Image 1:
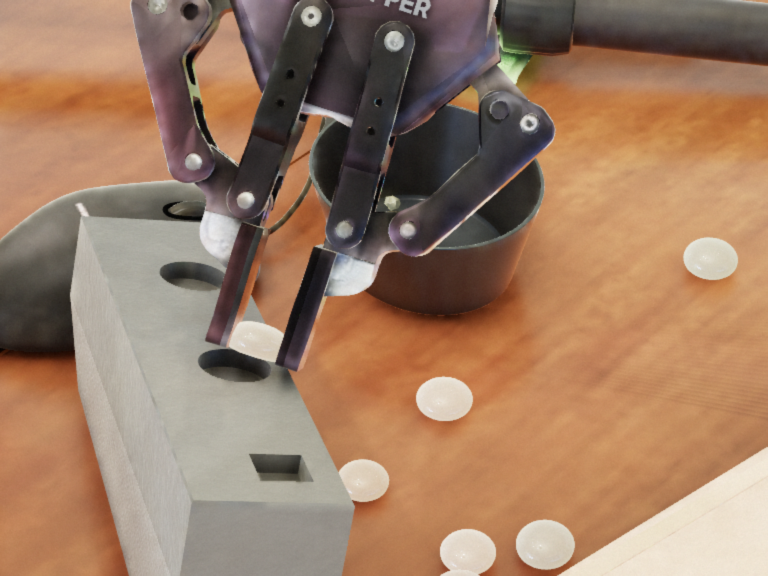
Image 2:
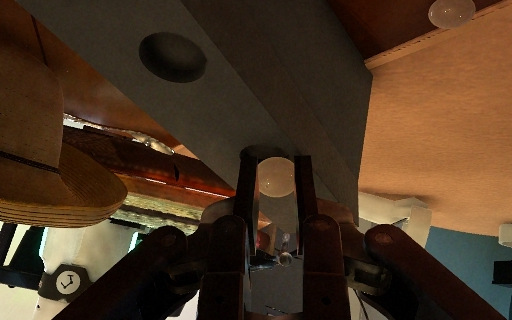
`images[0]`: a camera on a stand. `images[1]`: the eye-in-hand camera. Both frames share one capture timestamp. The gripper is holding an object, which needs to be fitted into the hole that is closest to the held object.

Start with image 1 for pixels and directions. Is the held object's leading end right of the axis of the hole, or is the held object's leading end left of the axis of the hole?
Right
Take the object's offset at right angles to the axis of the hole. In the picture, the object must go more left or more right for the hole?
More left
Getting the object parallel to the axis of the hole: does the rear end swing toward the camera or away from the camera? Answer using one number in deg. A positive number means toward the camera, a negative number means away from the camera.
22
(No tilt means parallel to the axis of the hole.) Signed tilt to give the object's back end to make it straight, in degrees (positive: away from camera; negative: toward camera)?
-22°
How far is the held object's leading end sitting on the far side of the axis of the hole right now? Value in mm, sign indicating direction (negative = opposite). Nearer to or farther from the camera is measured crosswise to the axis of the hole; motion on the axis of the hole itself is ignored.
-3
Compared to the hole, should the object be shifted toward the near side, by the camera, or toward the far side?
Toward the far side, 3 mm.
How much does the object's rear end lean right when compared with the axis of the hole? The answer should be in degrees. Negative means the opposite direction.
8
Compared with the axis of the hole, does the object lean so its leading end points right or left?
Left
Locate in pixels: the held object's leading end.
(254, 356)
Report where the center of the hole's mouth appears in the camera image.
(234, 365)
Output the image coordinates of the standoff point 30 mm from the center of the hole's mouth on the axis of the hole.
(249, 275)
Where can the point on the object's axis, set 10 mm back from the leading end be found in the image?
(264, 324)
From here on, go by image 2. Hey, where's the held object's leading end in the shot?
(276, 171)
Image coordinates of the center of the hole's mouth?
(264, 158)
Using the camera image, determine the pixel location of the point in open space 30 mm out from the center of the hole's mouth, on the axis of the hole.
(256, 221)
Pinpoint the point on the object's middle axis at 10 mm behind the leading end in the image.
(276, 186)
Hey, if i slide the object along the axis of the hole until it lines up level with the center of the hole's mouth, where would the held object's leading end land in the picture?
(277, 161)
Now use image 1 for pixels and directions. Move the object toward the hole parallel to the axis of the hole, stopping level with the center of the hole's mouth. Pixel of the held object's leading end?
(251, 372)
